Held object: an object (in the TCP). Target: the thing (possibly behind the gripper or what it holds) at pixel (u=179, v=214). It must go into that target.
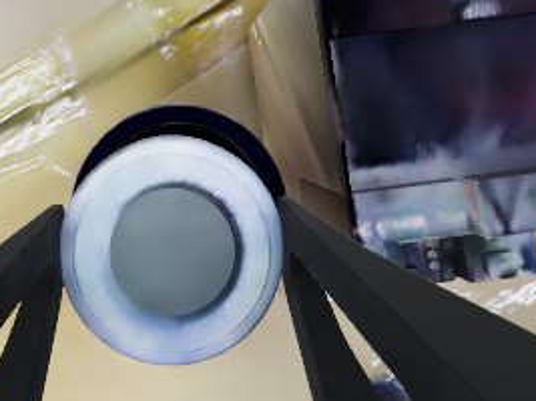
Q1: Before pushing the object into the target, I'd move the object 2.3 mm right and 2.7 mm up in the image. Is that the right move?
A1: Yes. It's already straight, so go ahead.
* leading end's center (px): (171, 236)
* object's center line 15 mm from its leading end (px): (172, 252)
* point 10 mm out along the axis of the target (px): (179, 221)
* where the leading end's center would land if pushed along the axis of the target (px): (172, 222)
